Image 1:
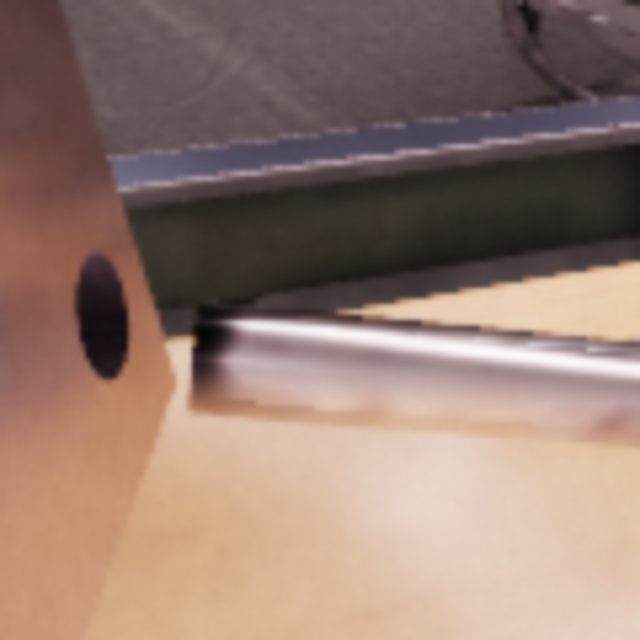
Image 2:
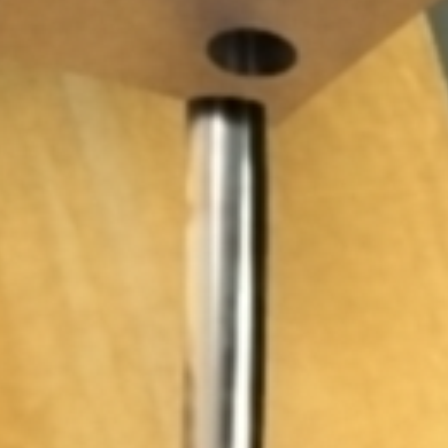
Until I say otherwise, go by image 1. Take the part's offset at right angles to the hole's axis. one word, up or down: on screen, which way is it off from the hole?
down
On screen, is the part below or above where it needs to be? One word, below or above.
below
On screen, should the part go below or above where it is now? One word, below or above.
above
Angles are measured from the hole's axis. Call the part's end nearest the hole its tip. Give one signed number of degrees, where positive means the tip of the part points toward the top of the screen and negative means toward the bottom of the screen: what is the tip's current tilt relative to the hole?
10
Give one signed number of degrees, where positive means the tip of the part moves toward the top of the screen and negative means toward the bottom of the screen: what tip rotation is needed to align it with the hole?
-10
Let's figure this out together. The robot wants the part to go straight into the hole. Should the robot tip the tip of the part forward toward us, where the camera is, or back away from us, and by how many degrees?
Back away from us, 16 degrees.
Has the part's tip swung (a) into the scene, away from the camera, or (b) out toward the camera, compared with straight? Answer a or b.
b
